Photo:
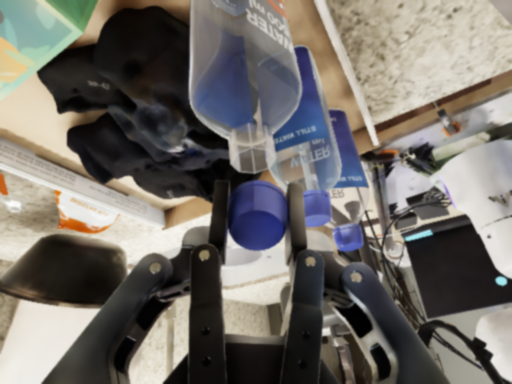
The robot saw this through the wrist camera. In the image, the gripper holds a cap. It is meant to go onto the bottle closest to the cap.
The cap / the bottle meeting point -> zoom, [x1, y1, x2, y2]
[170, 100, 330, 260]
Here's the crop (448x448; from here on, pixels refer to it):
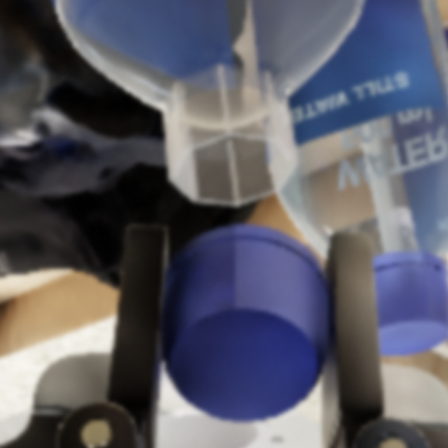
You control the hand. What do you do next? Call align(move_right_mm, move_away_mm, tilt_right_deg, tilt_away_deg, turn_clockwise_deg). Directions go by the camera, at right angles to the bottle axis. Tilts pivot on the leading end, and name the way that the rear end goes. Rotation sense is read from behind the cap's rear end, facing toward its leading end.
align(0.9, -2.7, 5, 28, 0)
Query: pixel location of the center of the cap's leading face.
[244, 293]
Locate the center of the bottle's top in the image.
[233, 171]
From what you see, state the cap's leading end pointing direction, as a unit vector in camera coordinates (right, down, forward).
[0.01, -0.55, 0.83]
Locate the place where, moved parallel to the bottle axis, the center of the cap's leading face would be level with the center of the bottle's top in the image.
[230, 179]
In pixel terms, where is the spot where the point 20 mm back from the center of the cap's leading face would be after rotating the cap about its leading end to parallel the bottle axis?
[257, 392]
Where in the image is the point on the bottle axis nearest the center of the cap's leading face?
[248, 286]
